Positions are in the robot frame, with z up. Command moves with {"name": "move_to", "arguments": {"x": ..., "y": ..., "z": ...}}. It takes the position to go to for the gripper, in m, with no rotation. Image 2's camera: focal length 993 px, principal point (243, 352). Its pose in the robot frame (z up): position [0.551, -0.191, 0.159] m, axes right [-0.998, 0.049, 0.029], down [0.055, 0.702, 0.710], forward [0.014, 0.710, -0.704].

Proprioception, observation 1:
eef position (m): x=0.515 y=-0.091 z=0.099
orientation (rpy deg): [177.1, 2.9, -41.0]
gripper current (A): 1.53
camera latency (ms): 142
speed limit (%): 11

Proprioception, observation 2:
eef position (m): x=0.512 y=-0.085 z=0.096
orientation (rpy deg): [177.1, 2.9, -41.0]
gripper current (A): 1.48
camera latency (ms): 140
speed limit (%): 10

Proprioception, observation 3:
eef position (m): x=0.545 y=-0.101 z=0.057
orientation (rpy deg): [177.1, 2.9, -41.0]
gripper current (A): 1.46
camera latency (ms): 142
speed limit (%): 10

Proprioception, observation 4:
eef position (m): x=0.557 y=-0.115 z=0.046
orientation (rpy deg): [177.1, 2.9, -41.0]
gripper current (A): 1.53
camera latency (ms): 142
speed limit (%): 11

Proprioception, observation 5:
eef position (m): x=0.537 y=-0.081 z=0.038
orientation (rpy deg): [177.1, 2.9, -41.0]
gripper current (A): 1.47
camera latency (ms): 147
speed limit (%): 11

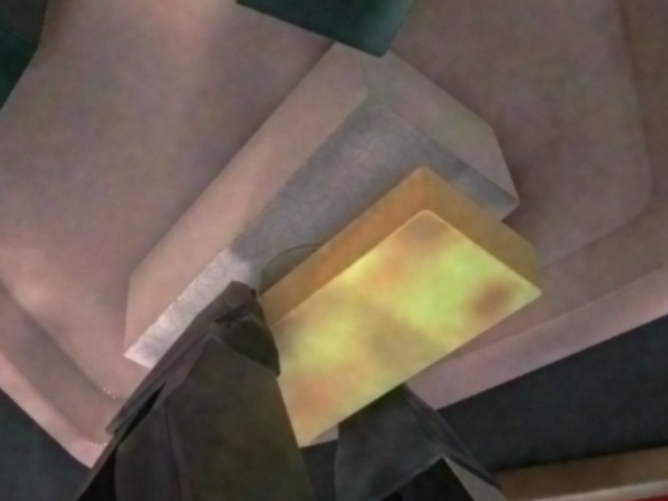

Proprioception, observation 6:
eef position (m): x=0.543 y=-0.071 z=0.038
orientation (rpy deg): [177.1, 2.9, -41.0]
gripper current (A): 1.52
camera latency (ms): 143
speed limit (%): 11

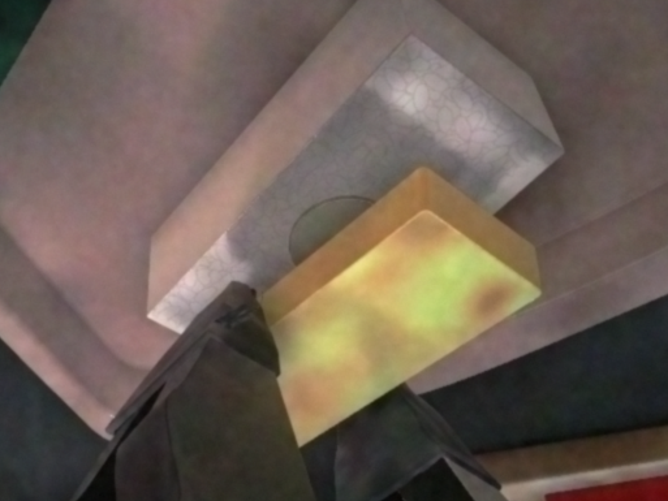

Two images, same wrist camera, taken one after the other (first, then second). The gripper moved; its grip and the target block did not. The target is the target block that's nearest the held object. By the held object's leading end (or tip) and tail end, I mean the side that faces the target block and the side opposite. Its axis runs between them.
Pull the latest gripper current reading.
1.52 A
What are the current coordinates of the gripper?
x=0.543 y=-0.071 z=0.038
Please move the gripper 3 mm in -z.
{"name": "move_to", "arguments": {"x": 0.543, "y": -0.071, "z": 0.035}}
